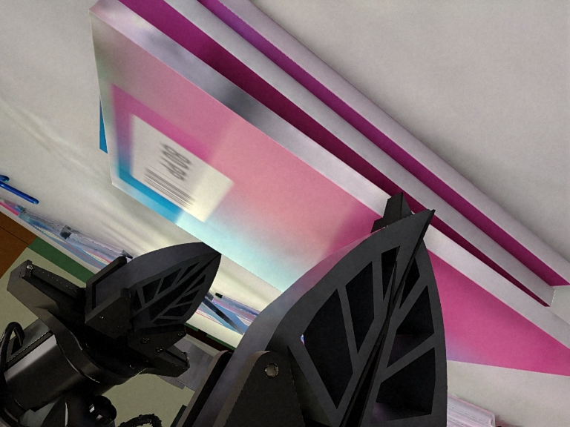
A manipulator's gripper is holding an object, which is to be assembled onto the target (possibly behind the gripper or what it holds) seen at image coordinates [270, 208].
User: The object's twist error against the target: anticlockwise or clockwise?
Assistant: The twist error is anticlockwise.
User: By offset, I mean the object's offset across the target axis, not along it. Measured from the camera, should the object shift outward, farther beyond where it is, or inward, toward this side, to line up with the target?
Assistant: Outward
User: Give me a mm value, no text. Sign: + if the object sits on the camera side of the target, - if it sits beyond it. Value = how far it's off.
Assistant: 15
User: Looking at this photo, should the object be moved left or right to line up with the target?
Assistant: It should be moved left.
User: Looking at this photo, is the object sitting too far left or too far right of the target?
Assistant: It's sitting too far right.
